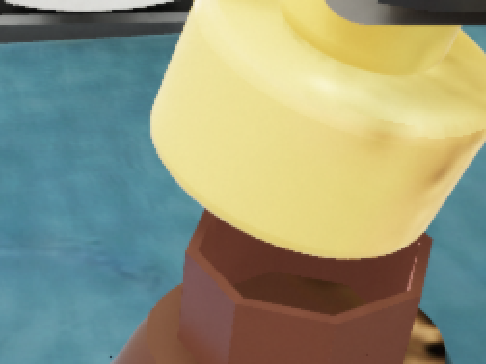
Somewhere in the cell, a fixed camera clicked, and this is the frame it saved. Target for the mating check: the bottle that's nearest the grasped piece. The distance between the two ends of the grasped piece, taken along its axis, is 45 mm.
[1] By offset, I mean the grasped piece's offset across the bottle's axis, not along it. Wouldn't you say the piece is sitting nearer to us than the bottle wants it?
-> No
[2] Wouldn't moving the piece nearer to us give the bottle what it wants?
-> Yes
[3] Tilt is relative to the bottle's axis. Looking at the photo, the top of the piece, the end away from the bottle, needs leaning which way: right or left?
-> left
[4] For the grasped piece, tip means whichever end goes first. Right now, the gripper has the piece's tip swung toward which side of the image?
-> Left
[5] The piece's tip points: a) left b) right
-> a
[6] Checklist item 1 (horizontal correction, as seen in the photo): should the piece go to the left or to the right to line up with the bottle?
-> Right
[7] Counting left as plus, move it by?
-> -4.3 mm
